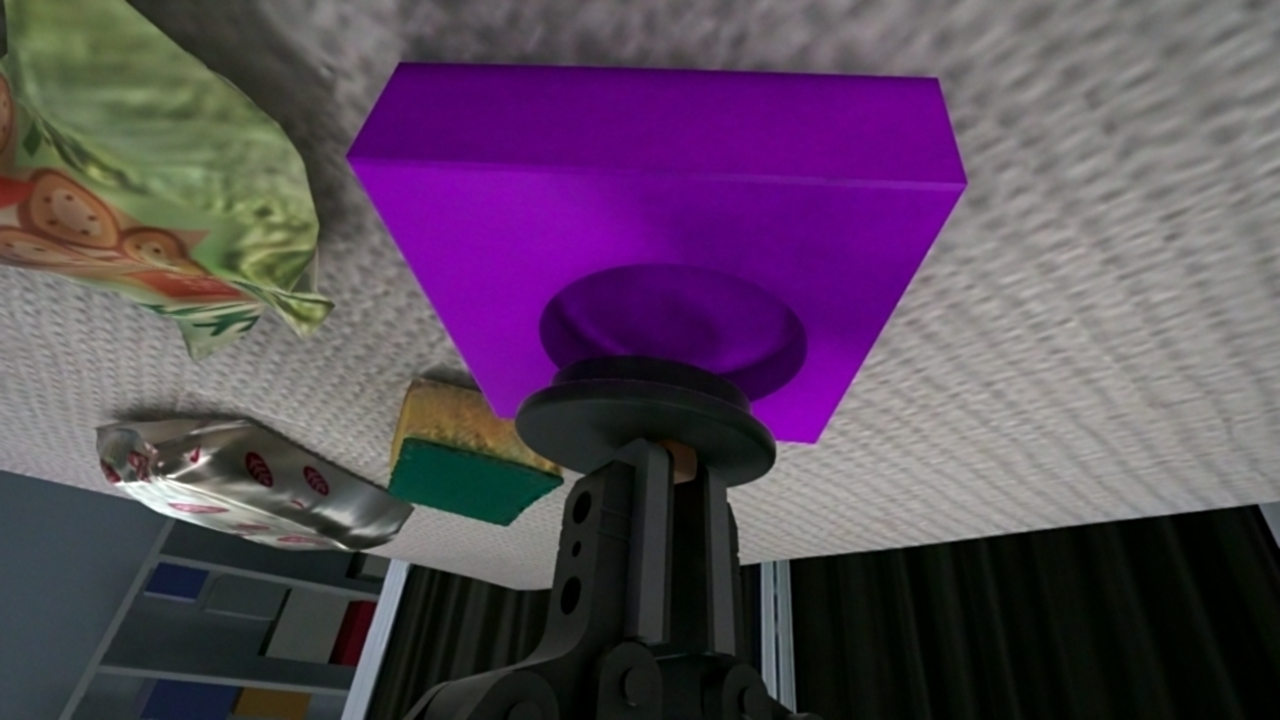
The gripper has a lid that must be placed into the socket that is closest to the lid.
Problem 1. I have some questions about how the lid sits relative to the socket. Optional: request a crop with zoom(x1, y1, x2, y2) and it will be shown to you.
zoom(420, 120, 940, 640)
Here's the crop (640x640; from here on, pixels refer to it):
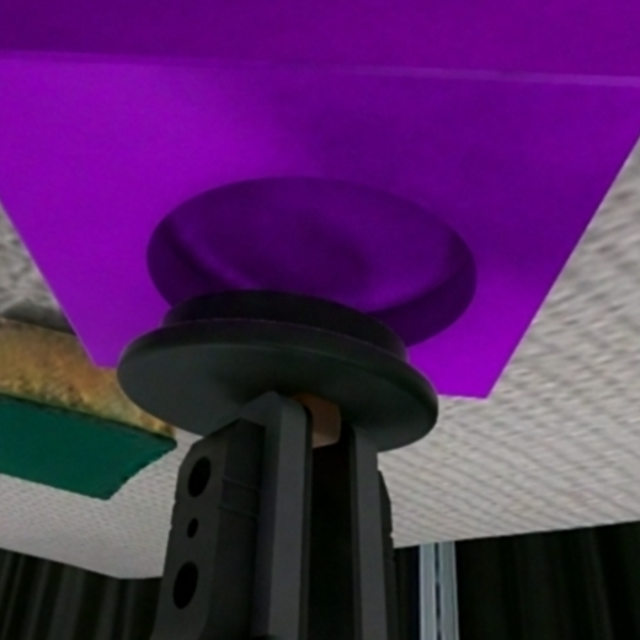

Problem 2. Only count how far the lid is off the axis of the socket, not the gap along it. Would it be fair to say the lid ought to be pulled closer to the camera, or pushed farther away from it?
pulled

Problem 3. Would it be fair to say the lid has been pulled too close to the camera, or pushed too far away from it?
pushed

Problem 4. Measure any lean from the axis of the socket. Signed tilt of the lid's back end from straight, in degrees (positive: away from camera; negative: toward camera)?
+3°

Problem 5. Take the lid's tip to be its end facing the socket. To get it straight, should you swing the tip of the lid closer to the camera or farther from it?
farther

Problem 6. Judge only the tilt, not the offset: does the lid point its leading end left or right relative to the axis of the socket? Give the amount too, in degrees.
right, 2 degrees

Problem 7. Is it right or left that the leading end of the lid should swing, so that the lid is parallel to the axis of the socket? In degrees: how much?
left, 2 degrees

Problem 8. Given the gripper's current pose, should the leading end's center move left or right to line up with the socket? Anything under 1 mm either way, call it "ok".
right

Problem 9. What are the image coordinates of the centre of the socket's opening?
[308, 285]

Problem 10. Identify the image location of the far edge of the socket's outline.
[299, 356]

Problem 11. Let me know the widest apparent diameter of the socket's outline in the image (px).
330 px

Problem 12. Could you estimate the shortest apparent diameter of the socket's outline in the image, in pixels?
179 px

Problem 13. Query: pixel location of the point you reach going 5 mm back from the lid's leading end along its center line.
[279, 372]

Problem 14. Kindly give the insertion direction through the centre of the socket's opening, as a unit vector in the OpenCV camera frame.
[0.11, -0.85, 0.52]

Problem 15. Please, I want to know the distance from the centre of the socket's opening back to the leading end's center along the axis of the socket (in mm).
10.3 mm

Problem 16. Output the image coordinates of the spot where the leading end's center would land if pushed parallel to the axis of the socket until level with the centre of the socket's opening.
[287, 303]
